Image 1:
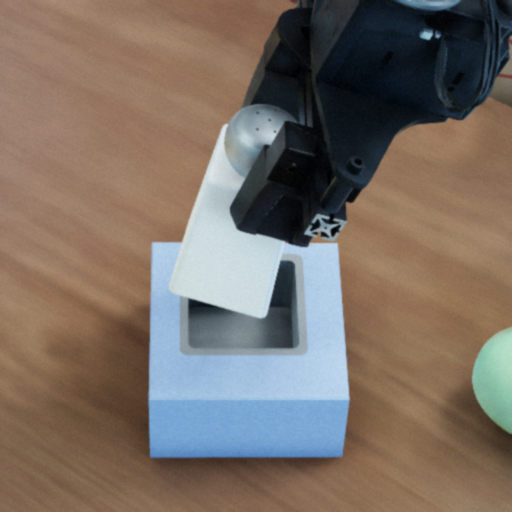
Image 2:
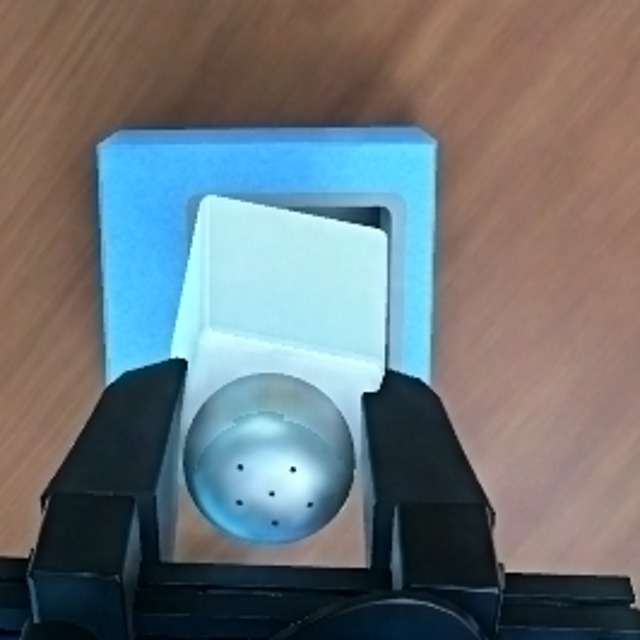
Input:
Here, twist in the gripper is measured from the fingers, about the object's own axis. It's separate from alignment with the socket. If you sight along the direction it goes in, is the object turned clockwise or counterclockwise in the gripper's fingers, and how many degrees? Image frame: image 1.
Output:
Clockwise, 12 degrees
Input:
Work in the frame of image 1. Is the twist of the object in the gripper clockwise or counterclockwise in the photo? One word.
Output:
clockwise
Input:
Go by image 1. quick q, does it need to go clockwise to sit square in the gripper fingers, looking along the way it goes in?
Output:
no
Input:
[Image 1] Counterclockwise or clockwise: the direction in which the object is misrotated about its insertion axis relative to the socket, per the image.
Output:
clockwise
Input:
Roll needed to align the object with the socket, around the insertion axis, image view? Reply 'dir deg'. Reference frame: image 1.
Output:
ccw 13
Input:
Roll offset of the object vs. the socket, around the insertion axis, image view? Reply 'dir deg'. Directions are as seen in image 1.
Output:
cw 13
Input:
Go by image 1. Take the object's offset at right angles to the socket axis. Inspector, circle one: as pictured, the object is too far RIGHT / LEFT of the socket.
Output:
Left
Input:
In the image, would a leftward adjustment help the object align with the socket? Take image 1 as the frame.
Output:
No
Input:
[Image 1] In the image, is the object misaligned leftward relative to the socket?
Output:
Yes
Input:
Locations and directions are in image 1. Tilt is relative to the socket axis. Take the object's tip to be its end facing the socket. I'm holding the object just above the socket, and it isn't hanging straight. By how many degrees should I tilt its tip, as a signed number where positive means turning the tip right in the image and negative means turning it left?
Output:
10°
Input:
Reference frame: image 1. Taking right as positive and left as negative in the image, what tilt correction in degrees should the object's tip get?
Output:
10°
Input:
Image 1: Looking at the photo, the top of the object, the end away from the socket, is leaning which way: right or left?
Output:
right
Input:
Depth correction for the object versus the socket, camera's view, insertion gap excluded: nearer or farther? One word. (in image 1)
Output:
farther
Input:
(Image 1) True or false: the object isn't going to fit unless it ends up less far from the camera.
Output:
False
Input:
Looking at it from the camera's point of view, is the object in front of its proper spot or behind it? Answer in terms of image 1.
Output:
front
